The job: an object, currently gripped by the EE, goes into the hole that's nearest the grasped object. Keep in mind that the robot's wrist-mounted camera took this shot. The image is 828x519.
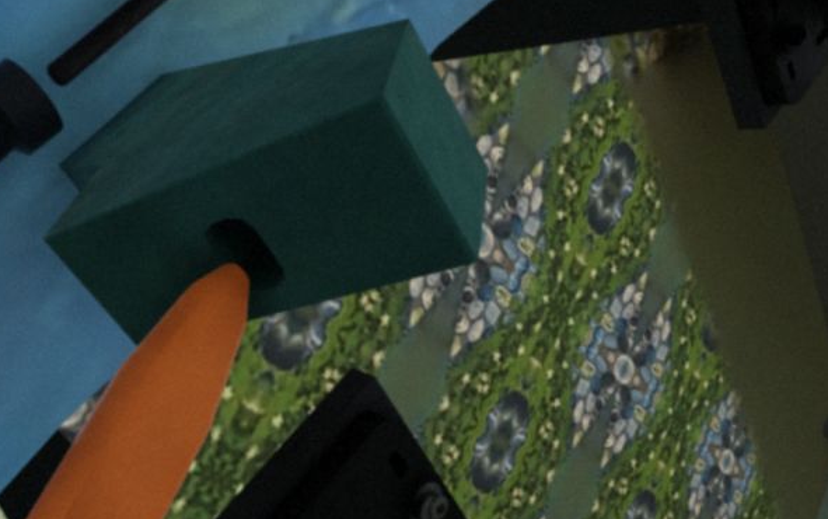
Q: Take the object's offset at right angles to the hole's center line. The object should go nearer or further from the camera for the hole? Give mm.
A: Nearer, 4.9 mm.

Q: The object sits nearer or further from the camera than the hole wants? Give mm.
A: Further, 4.9 mm.

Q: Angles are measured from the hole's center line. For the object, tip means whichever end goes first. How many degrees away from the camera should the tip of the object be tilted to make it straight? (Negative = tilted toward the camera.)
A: 5°

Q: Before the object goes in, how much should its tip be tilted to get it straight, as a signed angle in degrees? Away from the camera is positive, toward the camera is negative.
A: +5°

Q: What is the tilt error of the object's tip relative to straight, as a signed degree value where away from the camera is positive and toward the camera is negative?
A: -5°

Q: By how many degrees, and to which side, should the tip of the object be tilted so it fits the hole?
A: 3° to the left

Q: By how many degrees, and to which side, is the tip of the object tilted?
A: 3° to the right

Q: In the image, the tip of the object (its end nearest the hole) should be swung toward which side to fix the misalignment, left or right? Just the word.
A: left
